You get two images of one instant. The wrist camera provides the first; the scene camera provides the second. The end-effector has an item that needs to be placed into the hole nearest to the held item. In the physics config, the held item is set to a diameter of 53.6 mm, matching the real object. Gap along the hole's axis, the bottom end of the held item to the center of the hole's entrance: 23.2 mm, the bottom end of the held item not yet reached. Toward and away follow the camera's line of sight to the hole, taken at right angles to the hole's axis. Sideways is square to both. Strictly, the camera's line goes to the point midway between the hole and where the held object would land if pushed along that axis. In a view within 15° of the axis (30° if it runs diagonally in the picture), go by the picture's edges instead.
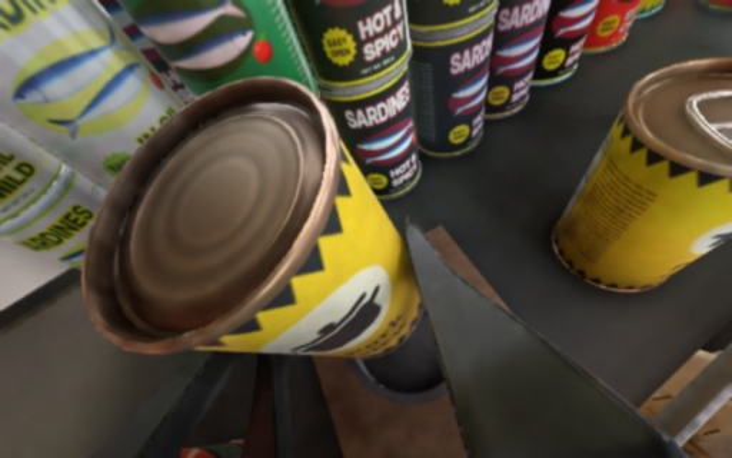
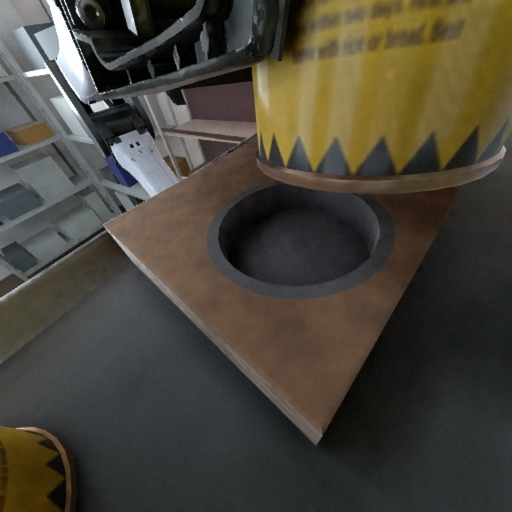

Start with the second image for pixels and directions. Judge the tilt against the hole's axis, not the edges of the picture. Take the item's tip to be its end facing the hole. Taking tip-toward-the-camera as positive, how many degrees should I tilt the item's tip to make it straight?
-9 degrees

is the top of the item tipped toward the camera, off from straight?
no

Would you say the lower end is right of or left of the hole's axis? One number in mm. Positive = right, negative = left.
17.5

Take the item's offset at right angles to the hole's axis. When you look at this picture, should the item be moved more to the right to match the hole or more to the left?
left

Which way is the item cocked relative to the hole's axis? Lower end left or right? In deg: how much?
0 degrees
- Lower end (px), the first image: (363, 291)
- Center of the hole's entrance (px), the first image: (405, 326)
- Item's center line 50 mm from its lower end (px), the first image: (304, 254)
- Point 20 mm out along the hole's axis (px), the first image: (399, 314)
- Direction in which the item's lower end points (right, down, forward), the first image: [0.33, 0.40, 0.85]
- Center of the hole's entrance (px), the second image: (293, 222)
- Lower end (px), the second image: (358, 154)
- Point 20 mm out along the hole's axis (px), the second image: (291, 168)
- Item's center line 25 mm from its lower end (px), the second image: (381, 17)
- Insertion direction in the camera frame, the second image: [0.15, 0.68, 0.72]
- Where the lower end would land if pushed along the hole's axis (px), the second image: (346, 223)
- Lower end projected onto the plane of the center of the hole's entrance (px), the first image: (375, 308)
